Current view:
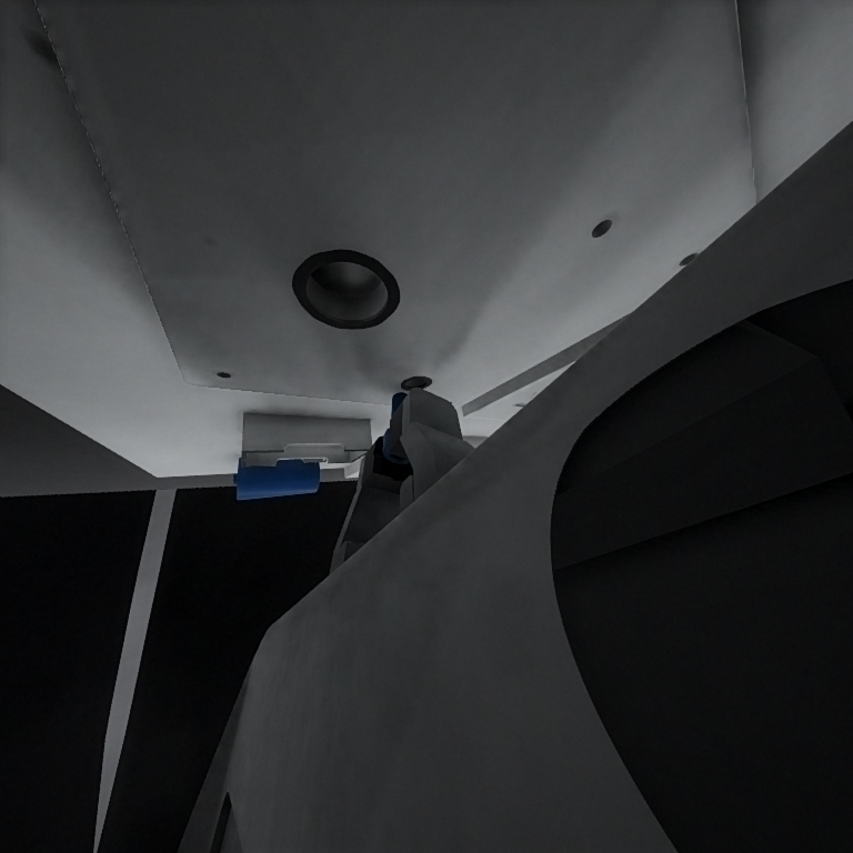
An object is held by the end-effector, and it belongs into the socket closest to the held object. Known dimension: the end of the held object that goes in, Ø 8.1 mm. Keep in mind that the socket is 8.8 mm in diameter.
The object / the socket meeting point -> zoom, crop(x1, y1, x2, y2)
crop(370, 330, 490, 450)
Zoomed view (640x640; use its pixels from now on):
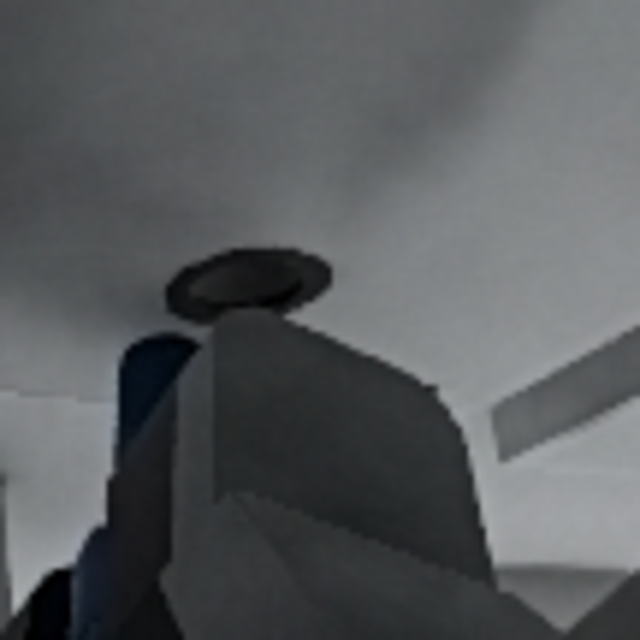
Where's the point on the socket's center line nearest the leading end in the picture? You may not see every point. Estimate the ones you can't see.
(254, 334)
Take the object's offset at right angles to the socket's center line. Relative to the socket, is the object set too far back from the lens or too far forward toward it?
Too far back from the lens, 5.1 mm.
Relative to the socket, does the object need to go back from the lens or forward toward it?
Forward toward the lens, 5.1 mm.
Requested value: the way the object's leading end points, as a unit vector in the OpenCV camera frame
[-0.06, -0.72, 0.69]
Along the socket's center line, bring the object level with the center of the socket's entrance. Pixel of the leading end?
(164, 327)
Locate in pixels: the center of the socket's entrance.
(247, 288)
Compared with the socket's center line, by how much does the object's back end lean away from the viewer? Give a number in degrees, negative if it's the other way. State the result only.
-28
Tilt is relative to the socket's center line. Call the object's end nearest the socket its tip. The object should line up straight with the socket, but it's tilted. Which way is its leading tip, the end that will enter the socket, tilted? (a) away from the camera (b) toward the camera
a
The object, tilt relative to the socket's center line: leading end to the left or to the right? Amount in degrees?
Right, 4°
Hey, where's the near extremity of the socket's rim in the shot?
(245, 261)
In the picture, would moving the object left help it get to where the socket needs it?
No
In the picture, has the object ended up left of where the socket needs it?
Yes
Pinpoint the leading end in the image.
(170, 372)
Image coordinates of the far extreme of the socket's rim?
(249, 313)
